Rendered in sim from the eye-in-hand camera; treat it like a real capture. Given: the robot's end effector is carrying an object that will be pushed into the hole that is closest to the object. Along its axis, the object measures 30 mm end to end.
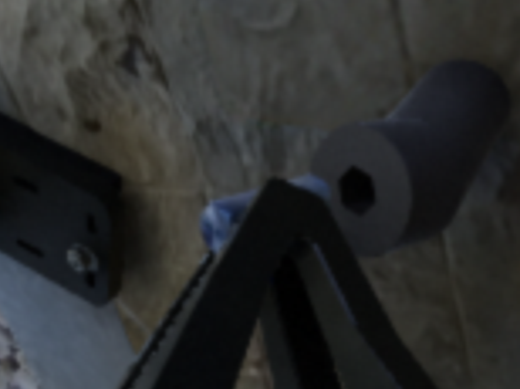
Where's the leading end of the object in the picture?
(316, 197)
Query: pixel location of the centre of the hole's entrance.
(356, 191)
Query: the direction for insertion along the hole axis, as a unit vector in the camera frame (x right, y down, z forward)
[0.65, -0.11, 0.75]
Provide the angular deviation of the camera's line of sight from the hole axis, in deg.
41°
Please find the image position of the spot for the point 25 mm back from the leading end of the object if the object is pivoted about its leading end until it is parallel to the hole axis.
(230, 215)
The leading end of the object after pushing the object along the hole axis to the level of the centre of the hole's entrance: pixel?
(356, 188)
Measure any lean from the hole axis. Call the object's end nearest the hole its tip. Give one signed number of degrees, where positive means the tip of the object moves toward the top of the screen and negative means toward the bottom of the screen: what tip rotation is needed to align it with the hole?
-4
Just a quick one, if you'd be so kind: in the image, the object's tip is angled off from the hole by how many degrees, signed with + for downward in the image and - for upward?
-4°
